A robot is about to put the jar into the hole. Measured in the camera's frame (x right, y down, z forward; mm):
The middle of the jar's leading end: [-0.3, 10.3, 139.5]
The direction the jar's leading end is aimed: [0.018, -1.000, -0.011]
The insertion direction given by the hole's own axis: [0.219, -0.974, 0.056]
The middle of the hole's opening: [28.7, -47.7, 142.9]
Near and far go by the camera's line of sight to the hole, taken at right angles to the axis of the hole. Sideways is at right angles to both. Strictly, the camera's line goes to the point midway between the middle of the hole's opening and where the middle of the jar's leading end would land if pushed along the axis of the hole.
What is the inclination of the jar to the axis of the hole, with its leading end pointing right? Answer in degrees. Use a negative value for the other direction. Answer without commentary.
-11
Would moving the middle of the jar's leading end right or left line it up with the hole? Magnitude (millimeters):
right, 16 mm
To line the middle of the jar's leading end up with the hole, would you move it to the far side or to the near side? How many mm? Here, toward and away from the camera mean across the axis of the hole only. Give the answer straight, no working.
far side, 1 mm
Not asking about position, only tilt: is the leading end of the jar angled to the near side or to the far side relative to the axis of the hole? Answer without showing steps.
near side
